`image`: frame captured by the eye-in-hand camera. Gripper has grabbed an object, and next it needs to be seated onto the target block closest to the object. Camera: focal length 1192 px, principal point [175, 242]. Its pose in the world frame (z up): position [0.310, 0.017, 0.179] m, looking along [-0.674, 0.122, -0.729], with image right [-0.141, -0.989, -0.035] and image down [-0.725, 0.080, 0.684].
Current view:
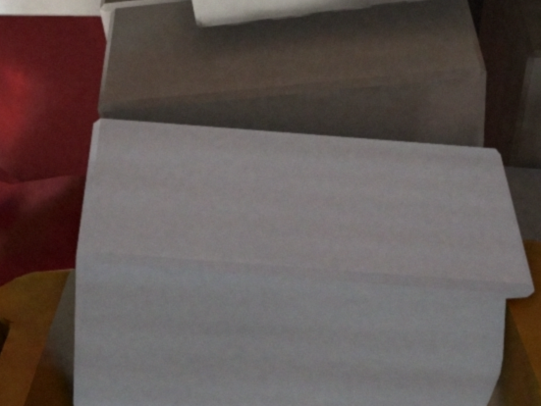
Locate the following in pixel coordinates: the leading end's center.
[278, 240]
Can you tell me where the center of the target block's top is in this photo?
[298, 200]
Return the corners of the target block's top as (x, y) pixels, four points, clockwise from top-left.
[93, 106], [489, 68], [480, 284], [141, 309]
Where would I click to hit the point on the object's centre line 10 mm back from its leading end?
[281, 318]
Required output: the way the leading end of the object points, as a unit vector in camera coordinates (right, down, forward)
[0.03, -0.70, 0.72]
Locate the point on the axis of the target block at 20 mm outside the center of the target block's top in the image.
[308, 353]
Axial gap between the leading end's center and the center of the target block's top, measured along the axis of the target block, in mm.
6 mm
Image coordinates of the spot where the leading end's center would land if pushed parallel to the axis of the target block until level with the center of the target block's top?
[276, 199]
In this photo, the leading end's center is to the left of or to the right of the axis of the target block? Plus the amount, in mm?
2 mm left
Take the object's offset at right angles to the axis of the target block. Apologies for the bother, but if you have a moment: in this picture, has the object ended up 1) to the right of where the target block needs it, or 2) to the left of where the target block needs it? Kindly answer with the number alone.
2
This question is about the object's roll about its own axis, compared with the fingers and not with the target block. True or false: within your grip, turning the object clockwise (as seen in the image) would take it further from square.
True
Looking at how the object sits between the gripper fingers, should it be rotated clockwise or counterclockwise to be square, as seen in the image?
Counterclockwise
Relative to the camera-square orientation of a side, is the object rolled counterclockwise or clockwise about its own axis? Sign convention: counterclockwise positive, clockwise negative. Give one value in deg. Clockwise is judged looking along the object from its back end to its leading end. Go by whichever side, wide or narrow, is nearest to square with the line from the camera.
-9
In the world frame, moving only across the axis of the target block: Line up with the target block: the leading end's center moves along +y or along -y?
-y
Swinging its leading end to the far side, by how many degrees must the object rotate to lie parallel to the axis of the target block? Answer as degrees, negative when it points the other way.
1
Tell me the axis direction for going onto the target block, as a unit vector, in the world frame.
[0.00, 0.00, -1.00]
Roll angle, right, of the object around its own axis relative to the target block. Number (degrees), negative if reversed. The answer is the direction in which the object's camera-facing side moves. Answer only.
12
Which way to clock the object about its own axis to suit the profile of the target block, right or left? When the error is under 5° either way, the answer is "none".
left
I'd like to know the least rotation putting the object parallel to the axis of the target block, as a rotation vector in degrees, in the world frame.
[0, 1, 0]
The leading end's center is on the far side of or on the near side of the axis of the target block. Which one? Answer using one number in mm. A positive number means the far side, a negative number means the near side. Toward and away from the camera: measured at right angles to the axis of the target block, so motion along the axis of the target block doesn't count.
0
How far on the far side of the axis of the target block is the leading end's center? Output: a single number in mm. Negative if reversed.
0
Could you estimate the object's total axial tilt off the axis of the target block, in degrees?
1
